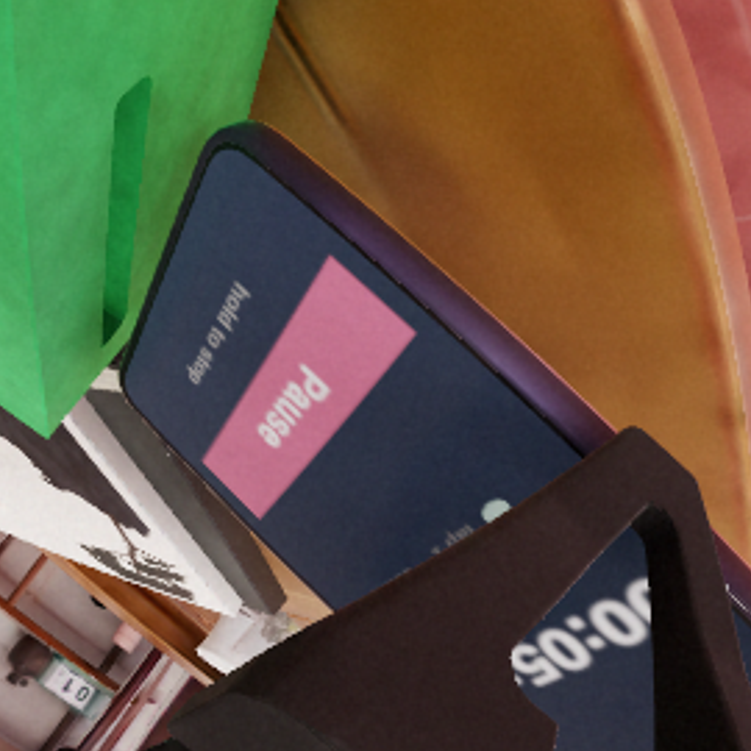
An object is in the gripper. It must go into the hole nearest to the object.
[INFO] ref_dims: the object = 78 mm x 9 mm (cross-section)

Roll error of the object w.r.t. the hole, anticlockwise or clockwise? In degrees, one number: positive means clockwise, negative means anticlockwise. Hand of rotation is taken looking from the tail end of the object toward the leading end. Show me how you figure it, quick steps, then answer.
Across its leading end, its midline runs from x=150, y=274 to x=180, y=257
Matched to the hole, that would run from x=149, y=277 to x=181, y=254
So it's rolled about 13° clockwise
Final answer: +13
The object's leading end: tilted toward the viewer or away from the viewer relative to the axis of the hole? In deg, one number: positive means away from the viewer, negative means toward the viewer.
+8
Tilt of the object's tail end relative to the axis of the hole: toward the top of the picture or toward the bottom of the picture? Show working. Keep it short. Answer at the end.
Leading end at x=165, y=265
50 mm back along its center line: x=357, y=451
If it were straight, that would be at x=391, y=405
The difference has a component of 55.8 px toward the bottom of the picture
At about 5.55 px/mm, that's 55.8 / 5.55 = 10.1 mm
Its tail end leans asin(10.1 / 50) = 12° that way, so its leading end points toward the top of the picture
Final answer: down
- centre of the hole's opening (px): x=121, y=236
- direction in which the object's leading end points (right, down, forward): [-0.69, -0.66, 0.30]
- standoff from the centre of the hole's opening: 9.8 mm
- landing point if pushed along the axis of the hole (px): x=123, y=240
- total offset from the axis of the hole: 2.6 mm
